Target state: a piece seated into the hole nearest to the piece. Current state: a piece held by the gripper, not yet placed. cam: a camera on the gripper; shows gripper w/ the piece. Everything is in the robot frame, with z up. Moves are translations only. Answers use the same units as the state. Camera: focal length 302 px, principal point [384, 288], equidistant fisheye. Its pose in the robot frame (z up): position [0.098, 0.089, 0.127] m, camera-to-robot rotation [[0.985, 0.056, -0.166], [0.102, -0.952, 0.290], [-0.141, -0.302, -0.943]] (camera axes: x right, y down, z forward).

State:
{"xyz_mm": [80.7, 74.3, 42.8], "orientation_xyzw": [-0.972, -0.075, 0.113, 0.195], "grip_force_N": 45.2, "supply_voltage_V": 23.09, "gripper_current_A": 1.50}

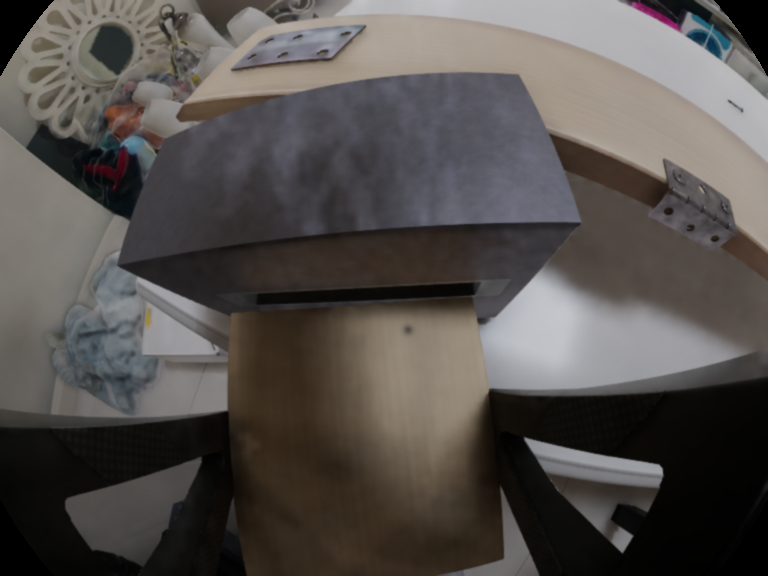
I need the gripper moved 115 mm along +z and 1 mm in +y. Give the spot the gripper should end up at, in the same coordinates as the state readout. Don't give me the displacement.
[80.7, 75.3, 157.8]
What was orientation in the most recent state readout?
[-0.972, -0.075, 0.113, 0.195]
